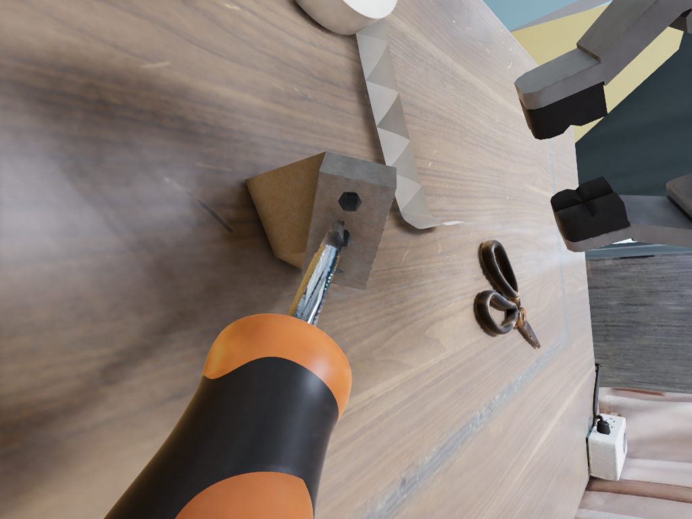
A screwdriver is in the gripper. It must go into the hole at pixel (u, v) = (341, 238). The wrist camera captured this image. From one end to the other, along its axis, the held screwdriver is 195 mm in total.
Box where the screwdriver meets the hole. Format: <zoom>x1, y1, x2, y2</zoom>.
<zoom>270, 140, 410, 280</zoom>
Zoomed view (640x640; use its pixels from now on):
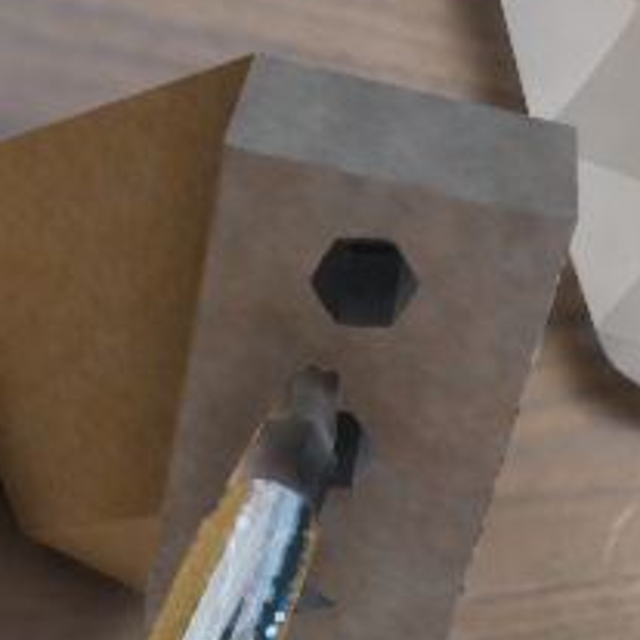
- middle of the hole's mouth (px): (325, 449)
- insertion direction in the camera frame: [0.10, -0.60, 0.80]
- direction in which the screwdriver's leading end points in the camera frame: [0.17, -0.53, 0.83]
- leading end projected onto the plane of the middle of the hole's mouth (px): (327, 351)
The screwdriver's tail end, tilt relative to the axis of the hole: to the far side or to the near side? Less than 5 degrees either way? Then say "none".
none
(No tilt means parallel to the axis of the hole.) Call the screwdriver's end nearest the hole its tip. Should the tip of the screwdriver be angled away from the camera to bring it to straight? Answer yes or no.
no
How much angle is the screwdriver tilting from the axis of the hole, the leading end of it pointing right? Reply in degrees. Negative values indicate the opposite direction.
5
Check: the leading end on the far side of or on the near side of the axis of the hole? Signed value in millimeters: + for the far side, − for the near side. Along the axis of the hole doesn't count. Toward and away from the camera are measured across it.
-10.1
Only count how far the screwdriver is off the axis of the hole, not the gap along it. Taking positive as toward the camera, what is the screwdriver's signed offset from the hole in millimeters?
+10.1 mm
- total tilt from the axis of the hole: 6 degrees
